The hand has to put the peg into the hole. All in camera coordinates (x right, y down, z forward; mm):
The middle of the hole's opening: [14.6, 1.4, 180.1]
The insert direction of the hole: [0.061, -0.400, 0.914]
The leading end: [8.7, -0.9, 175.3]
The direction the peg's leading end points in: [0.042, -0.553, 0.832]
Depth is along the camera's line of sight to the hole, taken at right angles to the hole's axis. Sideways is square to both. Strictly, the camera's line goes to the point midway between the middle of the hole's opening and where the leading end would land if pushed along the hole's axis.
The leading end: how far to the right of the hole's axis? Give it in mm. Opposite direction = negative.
-5.6
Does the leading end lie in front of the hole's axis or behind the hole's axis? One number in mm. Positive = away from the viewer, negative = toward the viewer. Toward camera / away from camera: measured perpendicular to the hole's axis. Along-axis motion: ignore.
-4.2
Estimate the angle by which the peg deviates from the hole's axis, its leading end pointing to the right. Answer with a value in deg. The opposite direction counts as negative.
-1
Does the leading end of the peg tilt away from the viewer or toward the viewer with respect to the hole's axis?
Toward
